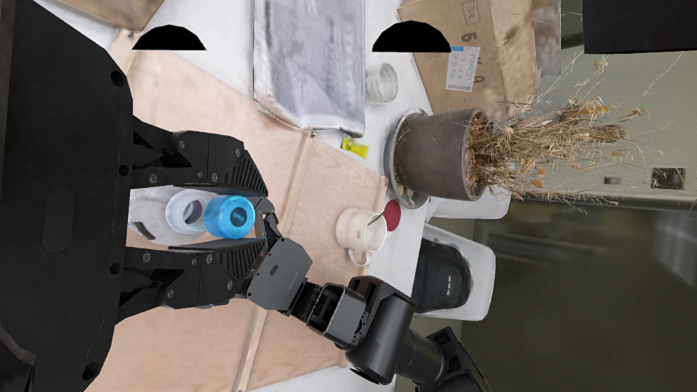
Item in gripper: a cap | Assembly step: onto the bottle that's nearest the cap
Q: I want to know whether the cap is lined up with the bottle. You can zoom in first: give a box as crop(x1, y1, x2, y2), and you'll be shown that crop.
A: crop(160, 150, 280, 270)
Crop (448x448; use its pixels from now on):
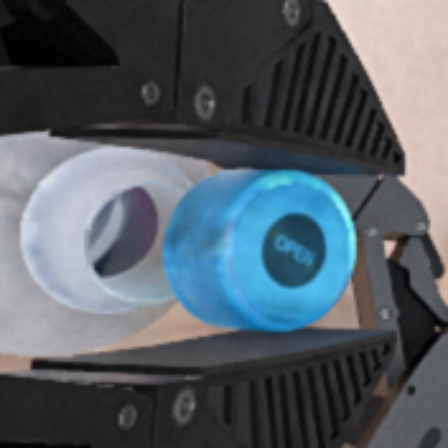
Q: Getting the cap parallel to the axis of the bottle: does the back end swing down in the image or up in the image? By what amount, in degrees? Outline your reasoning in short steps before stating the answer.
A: Leading end at (237, 248)
10 mm back along its center line: (270, 249)
If it were straight, that would be at (262, 255)
The difference has a component of 8.0 px up in the image
At about 5.39 px/mm, that's 8.0 / 5.39 = 1.5 mm
Its back end leans asin(1.5 / 10) = 9° that way, so its leading end points down in the image
Final answer: Down, 9 degrees
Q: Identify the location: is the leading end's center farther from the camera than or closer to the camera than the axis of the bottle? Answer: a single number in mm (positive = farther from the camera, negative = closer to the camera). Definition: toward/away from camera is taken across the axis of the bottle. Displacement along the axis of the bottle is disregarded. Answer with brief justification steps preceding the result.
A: Leading end at (237, 248), bottle at (150, 240)
Gap along the axis ≈ 7.6 mm
Pushed straight on, it lands at (219, 243)
Its miss has a component of 65.2 px farther from the camera
Scale that way ≈ 5.12 px/mm
Offset = 65.2 / 5.12 = 12.7 mm
Final answer: 12.7
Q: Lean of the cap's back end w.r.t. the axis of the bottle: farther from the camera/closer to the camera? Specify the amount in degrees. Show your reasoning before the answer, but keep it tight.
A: If it were straight, the cap would be seen about 27° from end-on
It's seen about 35° from end-on
Its back end leans 35 - 27 = 8° farther from the camera, so its leading end points closer to the camera
Final answer: Farther, 8 degrees
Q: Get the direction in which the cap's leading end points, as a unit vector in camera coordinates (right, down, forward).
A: [-0.86, 0.01, 0.52]
